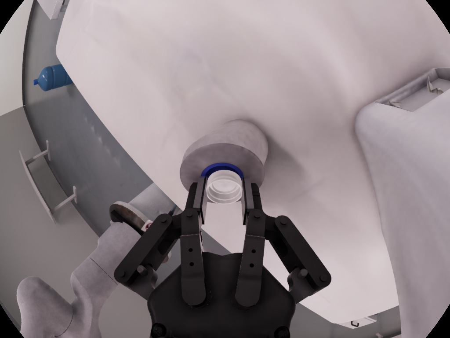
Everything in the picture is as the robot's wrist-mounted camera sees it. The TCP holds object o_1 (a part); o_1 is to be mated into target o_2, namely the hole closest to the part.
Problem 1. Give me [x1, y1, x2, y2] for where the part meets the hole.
[170, 140, 270, 240]
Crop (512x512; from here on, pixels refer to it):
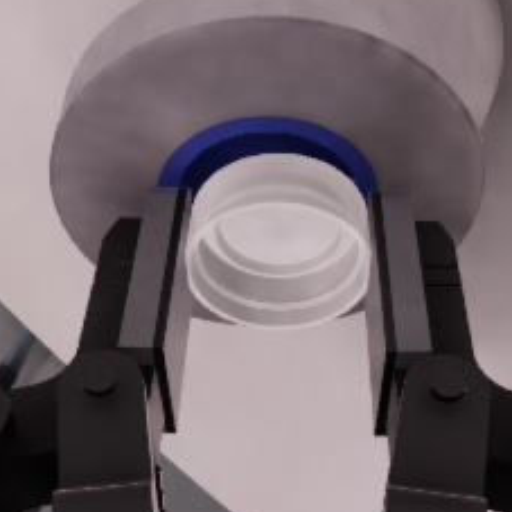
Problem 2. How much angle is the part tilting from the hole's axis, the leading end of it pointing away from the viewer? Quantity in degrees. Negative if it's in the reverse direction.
+3
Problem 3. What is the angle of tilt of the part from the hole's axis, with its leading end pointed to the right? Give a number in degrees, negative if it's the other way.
+1
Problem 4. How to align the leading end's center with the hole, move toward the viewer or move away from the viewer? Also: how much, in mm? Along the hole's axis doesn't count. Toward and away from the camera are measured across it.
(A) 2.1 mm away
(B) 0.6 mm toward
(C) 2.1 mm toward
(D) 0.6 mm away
C
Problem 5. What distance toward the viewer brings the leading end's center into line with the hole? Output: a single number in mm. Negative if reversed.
+2.1
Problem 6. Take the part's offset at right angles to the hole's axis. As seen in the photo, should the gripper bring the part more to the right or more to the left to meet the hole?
It should bring it more to the left.
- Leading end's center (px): x=279, y=217
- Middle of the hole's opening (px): x=267, y=199
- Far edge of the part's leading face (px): x=279, y=275
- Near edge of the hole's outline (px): x=266, y=132
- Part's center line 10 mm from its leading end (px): x=278, y=258
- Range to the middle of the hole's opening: 16.6 cm
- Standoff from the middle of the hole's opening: 2.4 mm
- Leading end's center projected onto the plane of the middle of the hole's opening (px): x=279, y=207
